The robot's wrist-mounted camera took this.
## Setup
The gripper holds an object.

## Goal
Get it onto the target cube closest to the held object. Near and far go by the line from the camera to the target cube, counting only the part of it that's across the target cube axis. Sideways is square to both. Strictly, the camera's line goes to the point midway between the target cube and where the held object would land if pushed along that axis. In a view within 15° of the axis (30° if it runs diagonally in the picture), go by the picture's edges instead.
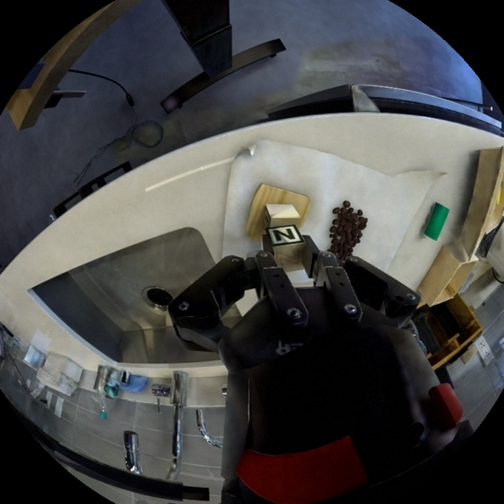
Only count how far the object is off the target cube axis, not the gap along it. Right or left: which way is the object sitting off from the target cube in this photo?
left

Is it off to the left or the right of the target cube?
left

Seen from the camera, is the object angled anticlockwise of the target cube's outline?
Yes

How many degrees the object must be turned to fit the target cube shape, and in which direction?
8.1° clockwise

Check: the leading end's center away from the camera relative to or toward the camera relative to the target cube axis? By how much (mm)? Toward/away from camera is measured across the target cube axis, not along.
Away, 4 mm

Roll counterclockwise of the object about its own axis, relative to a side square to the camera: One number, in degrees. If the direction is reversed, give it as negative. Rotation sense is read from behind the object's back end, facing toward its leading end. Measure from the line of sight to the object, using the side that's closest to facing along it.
-15.2

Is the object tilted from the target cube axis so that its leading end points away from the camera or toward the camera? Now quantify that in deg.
Toward, 0.5°
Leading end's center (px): (280, 239)
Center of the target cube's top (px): (284, 231)
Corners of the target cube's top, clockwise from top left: (270, 217), (301, 217), (296, 243), (267, 244)
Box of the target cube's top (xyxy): [267, 217, 301, 244]
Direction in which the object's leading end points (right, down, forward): [-0.09, -0.61, 0.79]
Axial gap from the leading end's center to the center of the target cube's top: 4 mm
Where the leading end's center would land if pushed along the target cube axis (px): (279, 236)
